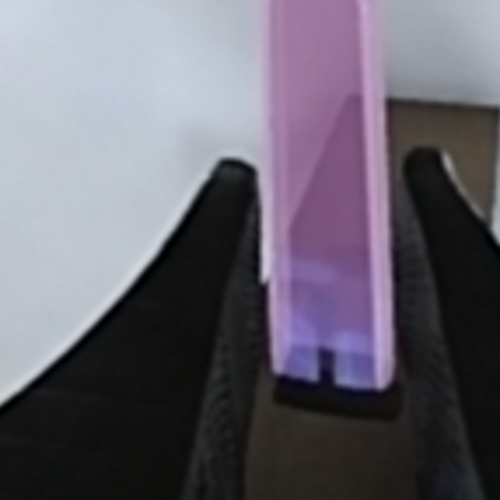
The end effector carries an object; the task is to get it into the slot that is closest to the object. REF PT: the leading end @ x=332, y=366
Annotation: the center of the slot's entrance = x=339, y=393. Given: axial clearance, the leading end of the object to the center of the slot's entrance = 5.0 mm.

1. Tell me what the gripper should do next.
Move the object 0.9 mm right and 1.7 mm to the near side. Then push it straight in.
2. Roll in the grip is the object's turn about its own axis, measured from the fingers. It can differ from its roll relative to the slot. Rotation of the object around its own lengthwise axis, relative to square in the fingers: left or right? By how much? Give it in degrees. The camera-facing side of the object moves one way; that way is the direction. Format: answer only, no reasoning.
15° left
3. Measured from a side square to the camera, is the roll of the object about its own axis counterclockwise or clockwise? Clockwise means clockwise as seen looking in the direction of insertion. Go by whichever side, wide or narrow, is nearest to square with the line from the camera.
Clockwise
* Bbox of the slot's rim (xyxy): [272, 366, 405, 421]
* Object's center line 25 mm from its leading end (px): x=328, y=245
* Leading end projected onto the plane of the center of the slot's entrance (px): x=333, y=385
